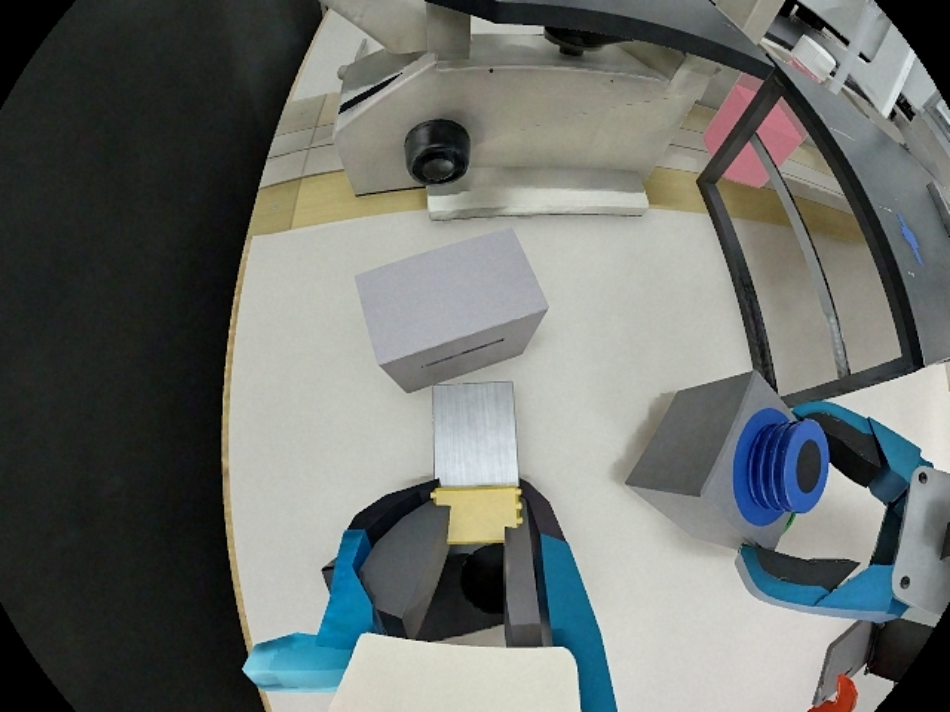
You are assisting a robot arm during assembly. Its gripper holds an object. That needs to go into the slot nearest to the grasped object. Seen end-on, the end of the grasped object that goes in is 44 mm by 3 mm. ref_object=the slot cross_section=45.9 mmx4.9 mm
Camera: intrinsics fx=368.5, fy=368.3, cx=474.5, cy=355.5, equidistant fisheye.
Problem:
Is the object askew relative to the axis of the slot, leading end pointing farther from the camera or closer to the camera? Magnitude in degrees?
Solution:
7.6° farther
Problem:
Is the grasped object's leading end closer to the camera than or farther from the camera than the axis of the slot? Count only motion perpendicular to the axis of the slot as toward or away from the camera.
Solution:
Farther
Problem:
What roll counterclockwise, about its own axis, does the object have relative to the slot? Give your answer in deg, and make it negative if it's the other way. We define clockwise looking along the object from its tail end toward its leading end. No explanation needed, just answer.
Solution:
3.9
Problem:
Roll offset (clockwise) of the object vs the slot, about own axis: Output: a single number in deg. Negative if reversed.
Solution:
-3.9
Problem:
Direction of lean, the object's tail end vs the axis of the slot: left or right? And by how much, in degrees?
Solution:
17.0° left
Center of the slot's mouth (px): (463, 353)
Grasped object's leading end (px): (472, 383)
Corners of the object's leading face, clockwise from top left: (433, 384), (511, 380), (511, 381), (434, 385)
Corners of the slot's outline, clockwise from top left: (420, 366), (504, 338), (503, 340), (421, 368)
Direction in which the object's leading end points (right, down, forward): [-0.04, -0.94, 0.35]
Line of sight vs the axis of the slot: 75.7°
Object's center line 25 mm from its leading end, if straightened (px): (488, 426)
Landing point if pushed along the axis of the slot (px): (463, 358)
